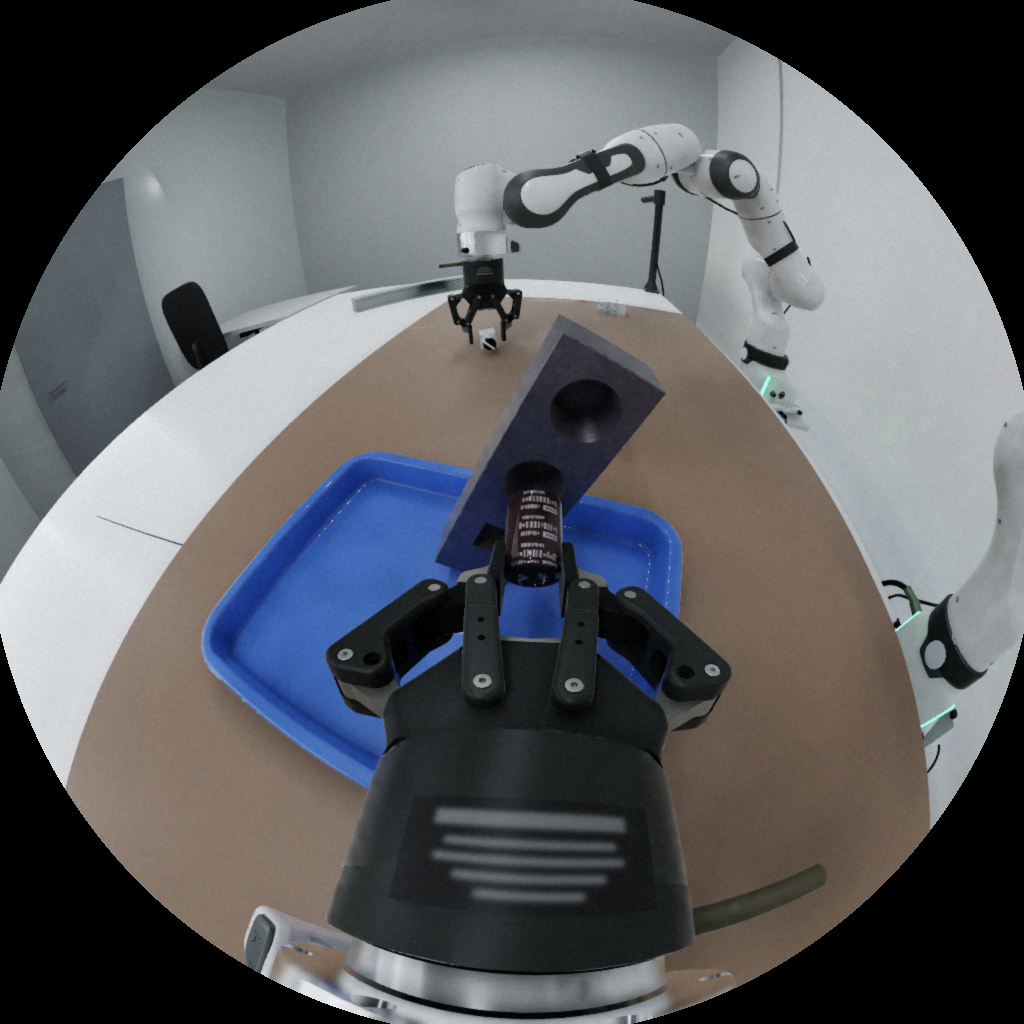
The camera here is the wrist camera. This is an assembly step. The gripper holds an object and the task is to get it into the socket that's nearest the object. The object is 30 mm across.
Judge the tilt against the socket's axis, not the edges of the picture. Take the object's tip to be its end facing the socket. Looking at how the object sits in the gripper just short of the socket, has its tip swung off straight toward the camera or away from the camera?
Its tip has swung 12° toward the camera.
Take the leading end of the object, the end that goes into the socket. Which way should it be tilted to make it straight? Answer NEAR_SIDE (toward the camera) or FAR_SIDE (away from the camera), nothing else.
FAR_SIDE
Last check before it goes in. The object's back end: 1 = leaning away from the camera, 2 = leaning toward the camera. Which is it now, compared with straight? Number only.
1
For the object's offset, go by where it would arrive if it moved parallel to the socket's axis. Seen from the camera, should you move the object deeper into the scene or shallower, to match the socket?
Shallower
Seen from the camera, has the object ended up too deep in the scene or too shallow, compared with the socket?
Too deep
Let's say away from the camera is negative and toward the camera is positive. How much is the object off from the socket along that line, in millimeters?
-7.6 mm
